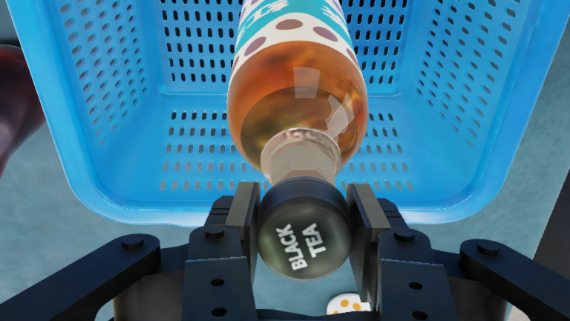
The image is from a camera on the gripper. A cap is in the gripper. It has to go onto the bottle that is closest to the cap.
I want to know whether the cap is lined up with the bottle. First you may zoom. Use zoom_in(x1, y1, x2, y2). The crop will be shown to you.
zoom_in(200, 100, 380, 280)
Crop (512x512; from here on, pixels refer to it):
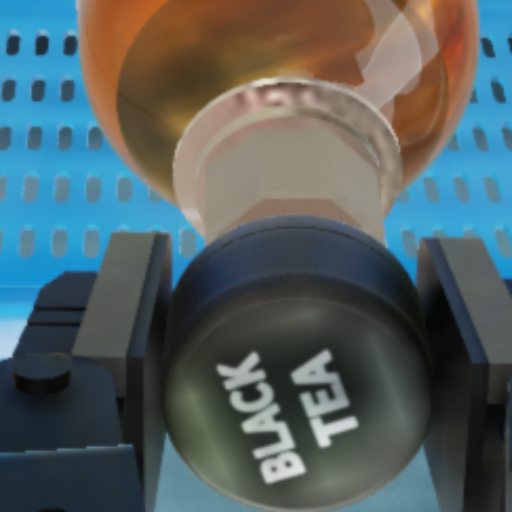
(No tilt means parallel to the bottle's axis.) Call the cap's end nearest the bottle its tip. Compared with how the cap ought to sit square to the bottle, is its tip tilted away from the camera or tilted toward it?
Away from the camera
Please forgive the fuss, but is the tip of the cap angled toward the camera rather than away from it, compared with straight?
No
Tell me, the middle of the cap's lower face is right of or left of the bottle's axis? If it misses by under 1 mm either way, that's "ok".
ok
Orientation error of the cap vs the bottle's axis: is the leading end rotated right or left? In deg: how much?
right, 0.7 deg
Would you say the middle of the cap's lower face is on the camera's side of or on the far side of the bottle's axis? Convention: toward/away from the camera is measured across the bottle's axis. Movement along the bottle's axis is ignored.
camera's side
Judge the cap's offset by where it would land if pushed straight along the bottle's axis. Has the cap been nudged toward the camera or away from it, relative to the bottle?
Toward it
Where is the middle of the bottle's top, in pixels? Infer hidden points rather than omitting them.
[292, 259]
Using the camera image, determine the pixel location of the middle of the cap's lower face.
[294, 331]
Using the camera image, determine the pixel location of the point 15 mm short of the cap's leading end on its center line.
[297, 400]
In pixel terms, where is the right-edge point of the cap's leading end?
[424, 324]
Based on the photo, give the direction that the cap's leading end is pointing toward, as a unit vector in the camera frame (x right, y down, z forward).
[0.02, -0.38, 0.93]
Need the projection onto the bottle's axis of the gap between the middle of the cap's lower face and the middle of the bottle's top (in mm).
18.8 mm
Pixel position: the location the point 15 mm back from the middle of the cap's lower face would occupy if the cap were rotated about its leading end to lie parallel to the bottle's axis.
[301, 429]
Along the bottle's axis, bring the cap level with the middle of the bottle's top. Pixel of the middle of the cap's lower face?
[288, 227]
